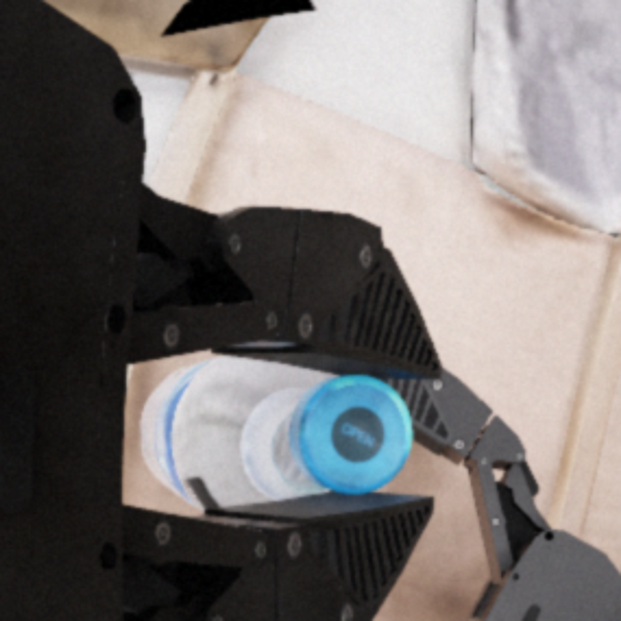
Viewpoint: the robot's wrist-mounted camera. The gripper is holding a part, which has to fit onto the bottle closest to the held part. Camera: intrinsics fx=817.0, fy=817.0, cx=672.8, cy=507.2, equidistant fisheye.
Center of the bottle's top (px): [311, 448]
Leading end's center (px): [343, 433]
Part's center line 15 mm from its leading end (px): [356, 434]
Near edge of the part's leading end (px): [288, 425]
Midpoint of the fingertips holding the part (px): [389, 435]
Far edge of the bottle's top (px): [353, 454]
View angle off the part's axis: 13 degrees
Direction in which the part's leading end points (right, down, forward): [-0.58, -0.10, 0.81]
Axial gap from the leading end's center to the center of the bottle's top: 3.9 mm
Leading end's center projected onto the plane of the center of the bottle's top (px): [339, 432]
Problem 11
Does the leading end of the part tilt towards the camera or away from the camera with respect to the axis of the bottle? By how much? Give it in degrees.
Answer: Away, 7 degrees
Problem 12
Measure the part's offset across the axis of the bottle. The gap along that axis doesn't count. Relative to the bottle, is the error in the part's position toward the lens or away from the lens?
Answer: Away from the lens
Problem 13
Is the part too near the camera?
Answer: No
